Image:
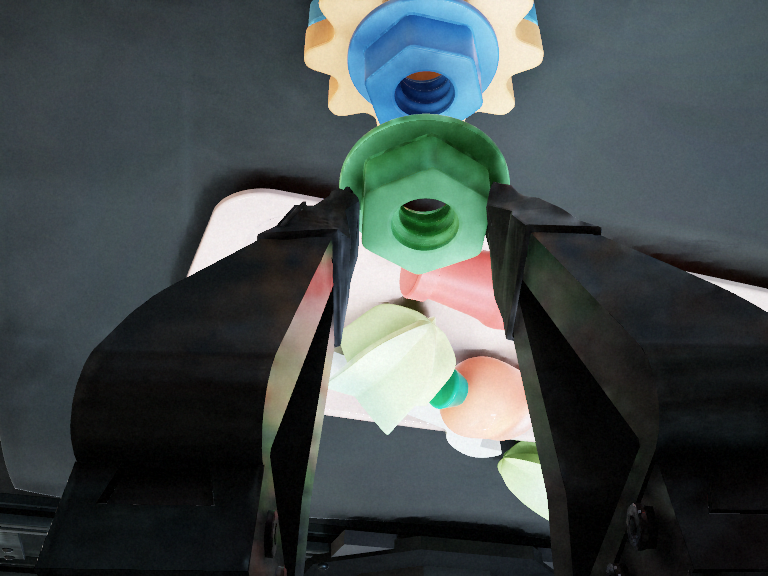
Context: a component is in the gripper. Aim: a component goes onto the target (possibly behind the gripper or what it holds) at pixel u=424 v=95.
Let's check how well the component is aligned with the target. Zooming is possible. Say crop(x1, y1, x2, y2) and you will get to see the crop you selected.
crop(270, 0, 610, 340)
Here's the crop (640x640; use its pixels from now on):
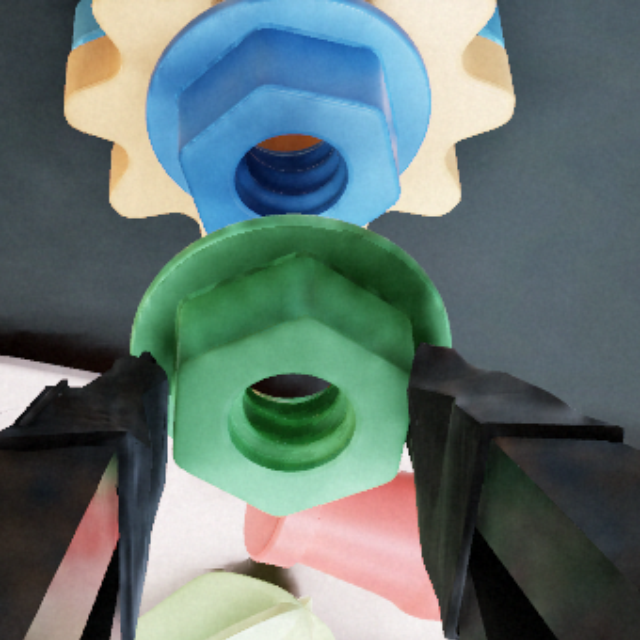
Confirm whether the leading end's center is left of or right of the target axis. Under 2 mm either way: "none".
none
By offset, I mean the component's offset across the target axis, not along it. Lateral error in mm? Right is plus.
-0.9 mm
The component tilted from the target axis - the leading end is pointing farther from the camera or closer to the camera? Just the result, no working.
farther
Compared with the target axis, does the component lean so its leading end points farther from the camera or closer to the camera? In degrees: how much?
11° farther
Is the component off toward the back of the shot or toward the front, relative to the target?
Toward the back
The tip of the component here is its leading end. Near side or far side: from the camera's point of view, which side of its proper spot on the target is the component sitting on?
Far side
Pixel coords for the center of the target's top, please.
[291, 179]
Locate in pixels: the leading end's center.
[289, 349]
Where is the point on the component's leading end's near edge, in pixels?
[284, 211]
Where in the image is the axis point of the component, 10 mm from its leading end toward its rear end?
[291, 408]
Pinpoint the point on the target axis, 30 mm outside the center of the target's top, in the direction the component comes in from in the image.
[299, 378]
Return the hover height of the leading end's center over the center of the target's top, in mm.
23.6
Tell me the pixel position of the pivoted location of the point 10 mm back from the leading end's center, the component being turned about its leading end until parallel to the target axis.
[292, 422]
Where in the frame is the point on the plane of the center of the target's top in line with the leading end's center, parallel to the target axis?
[283, 197]
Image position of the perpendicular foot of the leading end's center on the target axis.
[297, 332]
